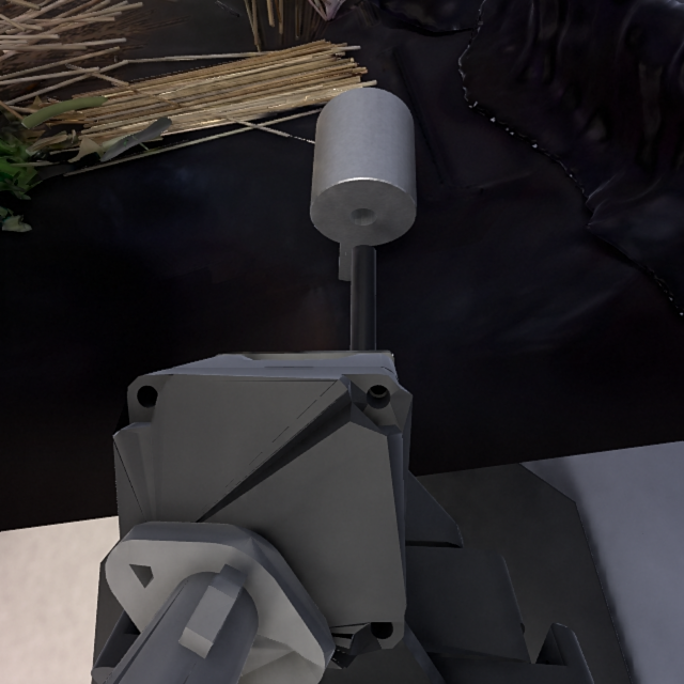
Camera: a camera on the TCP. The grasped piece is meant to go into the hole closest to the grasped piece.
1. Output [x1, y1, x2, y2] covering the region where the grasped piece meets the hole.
[260, 130, 450, 320]
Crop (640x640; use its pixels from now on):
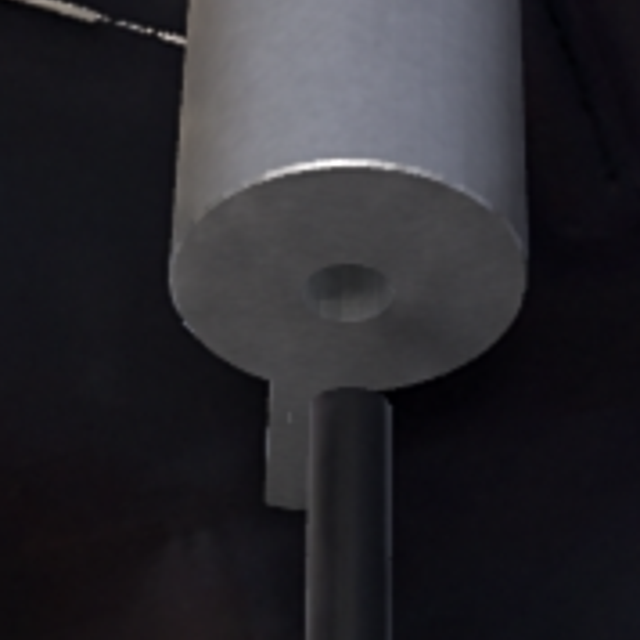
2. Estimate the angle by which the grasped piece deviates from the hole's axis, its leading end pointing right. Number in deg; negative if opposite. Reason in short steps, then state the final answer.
Leading end at [349, 405]
30 mm back along its center line: [347, 591]
If it were straight, that would be at [345, 584]
The difference has a component of 1.9 px right
At about 6.77 px/mm, that's 1.9 / 6.77 = 0.3 mm
Its back end leans asin(0.3 / 30) = 1° that way, so its leading end points left
Final answer: -1
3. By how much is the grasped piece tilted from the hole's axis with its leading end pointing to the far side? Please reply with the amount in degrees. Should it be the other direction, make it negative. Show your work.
Leading end at [349, 405]
30 mm back along its center line: [347, 591]
If it were straight, that would be at [345, 584]
The difference has a component of 7.1 px to the far side
At about 2.8 px/mm, that's 7.1 / 2.8 = 2.5 mm
Its back end leans asin(2.5 / 30) = 5° that way, so its leading end points to the near side
Final answer: -5
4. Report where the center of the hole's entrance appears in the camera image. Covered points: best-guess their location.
[347, 293]
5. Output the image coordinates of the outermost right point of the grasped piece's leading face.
[389, 405]
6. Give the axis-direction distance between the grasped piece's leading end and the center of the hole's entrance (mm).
20.4
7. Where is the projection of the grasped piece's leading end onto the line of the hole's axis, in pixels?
[345, 405]
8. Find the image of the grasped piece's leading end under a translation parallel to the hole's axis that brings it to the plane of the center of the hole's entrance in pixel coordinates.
[351, 293]
